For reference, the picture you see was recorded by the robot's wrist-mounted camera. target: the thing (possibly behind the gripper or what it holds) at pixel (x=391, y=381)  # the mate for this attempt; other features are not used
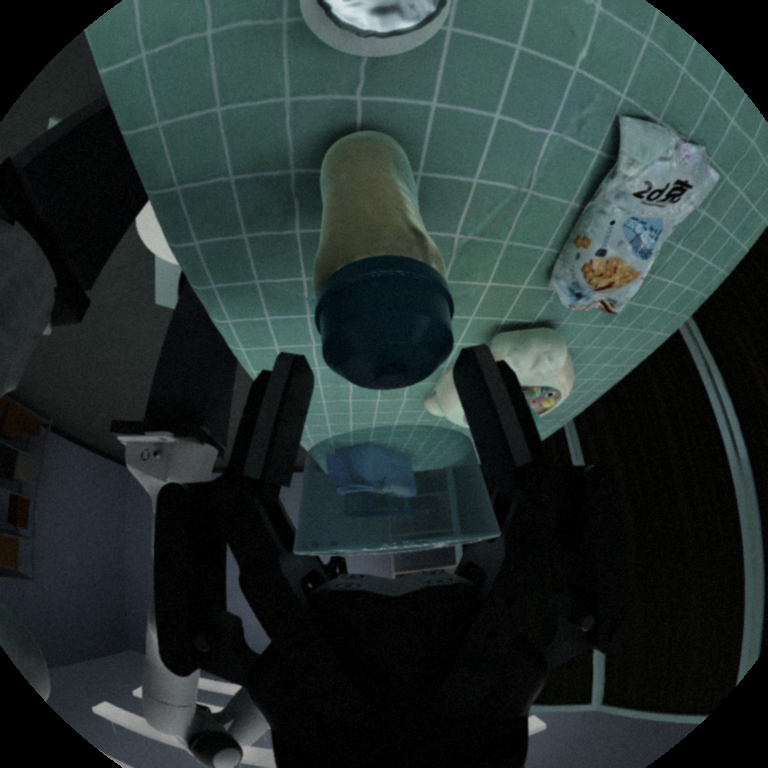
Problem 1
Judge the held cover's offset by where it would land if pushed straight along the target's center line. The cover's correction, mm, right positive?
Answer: 3 mm
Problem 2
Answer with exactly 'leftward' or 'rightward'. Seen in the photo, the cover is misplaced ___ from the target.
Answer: leftward
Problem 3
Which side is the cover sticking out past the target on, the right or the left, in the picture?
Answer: left
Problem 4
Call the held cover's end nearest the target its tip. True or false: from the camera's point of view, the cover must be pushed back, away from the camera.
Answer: False
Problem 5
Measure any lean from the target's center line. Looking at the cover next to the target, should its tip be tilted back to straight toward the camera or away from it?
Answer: Its tip should be tilted back toward the camera.
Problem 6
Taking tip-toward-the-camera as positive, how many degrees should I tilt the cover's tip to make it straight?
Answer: 4 degrees
